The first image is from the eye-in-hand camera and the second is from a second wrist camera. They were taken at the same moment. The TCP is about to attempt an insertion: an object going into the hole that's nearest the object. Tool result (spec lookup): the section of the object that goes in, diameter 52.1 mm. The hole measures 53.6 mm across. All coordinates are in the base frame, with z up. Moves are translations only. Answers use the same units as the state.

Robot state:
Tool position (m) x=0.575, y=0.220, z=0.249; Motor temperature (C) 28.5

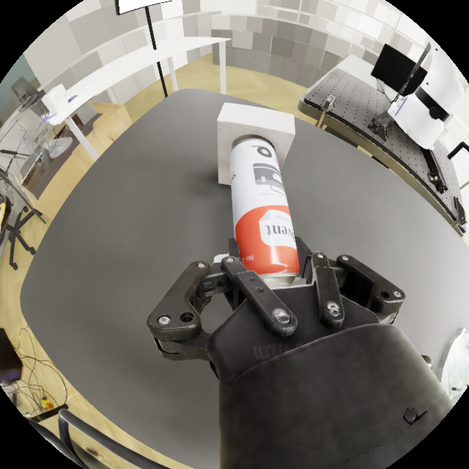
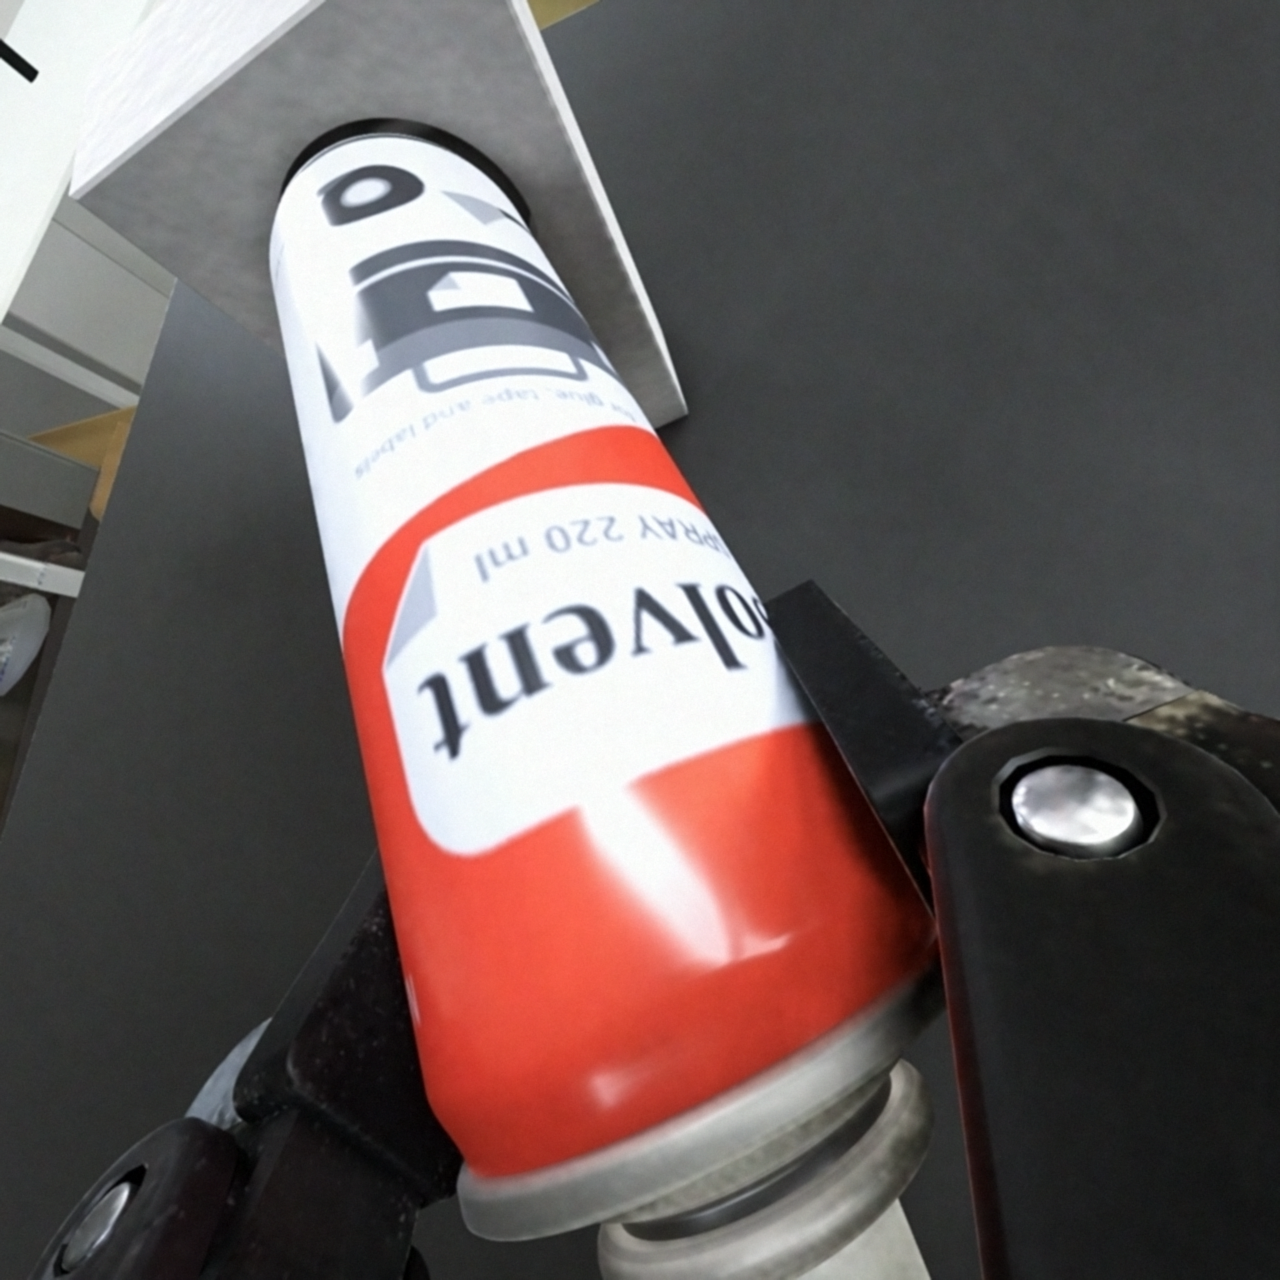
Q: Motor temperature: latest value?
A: 28.5 C
